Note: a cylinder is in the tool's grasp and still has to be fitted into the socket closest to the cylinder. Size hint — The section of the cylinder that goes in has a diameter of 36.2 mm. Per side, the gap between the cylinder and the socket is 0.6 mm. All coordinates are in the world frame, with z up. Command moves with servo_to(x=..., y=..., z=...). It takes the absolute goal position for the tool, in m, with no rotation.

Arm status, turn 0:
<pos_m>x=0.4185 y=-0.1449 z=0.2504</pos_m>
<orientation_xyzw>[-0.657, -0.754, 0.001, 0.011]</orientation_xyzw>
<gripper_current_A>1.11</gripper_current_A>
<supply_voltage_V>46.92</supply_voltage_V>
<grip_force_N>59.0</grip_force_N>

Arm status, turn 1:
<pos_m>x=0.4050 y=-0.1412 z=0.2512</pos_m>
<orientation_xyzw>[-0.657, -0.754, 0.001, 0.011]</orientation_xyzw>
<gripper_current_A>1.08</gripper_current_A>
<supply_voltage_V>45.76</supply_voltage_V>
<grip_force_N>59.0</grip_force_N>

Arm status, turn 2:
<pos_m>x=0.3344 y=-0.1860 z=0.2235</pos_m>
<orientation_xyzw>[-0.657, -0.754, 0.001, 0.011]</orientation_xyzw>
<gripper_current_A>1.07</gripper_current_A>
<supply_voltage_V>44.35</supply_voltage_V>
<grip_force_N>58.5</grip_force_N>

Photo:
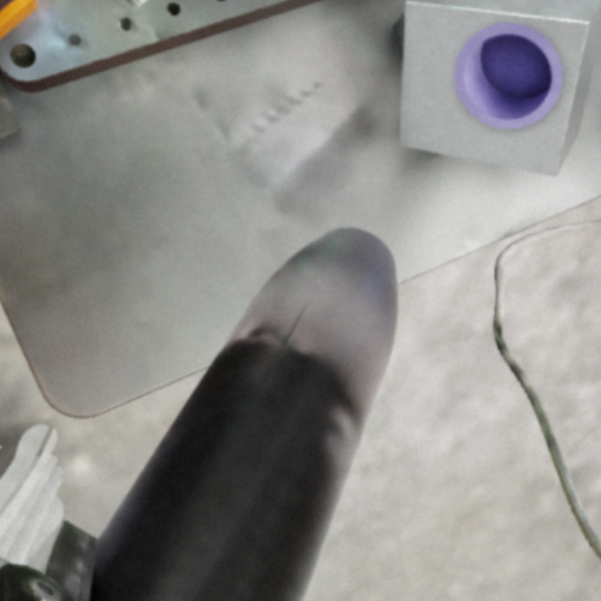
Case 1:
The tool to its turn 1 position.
servo_to(x=0.4050, y=-0.1412, z=0.2512)

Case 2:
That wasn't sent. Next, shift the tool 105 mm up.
servo_to(x=0.3344, y=-0.1860, z=0.3285)
